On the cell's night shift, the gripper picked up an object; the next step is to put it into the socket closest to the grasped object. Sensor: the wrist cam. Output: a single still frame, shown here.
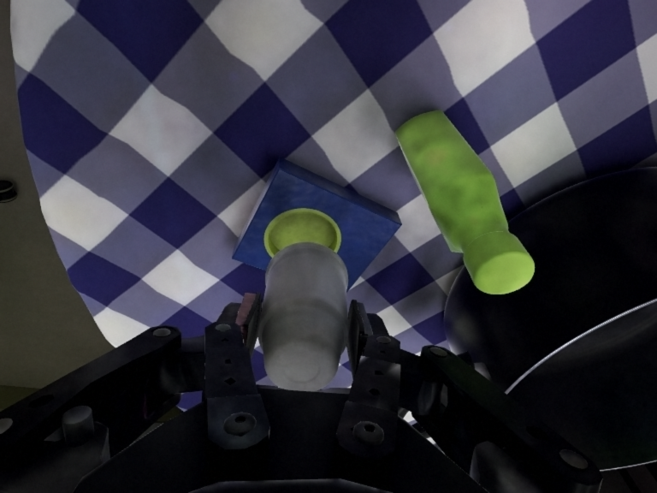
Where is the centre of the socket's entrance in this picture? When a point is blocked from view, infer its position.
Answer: (302, 240)
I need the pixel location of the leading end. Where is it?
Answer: (306, 279)
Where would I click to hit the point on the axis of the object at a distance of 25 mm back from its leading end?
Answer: (305, 304)
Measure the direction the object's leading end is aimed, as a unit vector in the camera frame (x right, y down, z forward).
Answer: [-0.02, -0.40, 0.91]
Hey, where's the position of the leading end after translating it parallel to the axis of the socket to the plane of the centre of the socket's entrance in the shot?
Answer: (304, 224)
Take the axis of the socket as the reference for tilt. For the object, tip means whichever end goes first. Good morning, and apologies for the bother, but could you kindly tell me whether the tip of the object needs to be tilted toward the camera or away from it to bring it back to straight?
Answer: Toward
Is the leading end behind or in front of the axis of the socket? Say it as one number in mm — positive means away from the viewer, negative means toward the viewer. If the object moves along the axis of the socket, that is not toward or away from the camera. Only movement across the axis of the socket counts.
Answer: -13
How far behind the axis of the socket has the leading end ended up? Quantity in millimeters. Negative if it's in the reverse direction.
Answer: -13
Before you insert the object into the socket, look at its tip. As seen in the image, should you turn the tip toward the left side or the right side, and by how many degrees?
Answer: The left side, 3.0 degrees
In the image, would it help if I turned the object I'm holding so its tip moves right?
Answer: No
